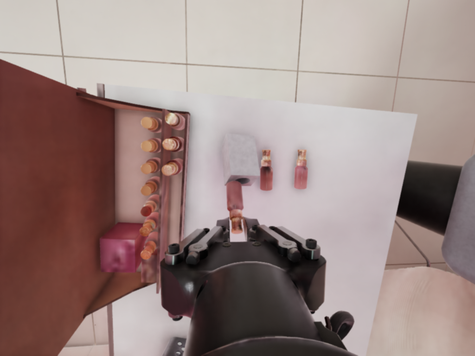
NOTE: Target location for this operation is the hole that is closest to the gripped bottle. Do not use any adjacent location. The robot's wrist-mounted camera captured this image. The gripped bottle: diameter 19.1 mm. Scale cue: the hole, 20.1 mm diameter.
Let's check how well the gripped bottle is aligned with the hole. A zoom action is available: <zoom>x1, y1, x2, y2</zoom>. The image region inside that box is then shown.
<zoom>180, 170, 280, 270</zoom>
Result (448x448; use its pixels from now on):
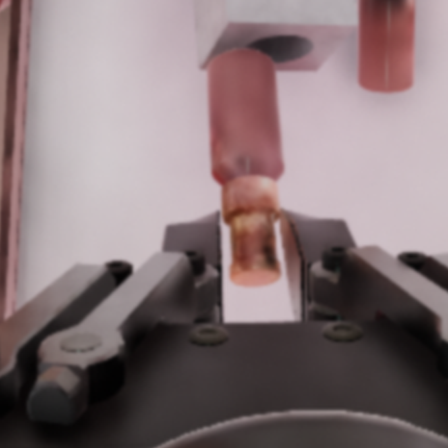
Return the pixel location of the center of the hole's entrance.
[277, 49]
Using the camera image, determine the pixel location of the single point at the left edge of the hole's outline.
[241, 53]
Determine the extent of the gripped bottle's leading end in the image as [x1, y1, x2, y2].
[206, 46, 274, 81]
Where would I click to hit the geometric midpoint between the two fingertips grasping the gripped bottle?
[249, 218]
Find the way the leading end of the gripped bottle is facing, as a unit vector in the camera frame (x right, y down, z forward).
[-0.07, -0.84, 0.54]
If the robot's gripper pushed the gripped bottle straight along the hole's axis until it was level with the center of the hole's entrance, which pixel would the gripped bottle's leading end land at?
[239, 49]
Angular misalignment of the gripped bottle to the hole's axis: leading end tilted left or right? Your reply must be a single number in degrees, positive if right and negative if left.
1
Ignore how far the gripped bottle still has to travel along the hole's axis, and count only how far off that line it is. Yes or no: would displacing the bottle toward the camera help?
No
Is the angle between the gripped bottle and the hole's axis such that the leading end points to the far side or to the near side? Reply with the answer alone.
far side
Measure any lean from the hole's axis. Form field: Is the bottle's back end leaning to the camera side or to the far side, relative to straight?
The back end leans 10° to the camera side.
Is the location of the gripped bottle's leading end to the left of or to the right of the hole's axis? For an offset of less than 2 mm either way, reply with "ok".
left
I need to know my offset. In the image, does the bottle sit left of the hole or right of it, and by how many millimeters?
Left of it, 11 mm
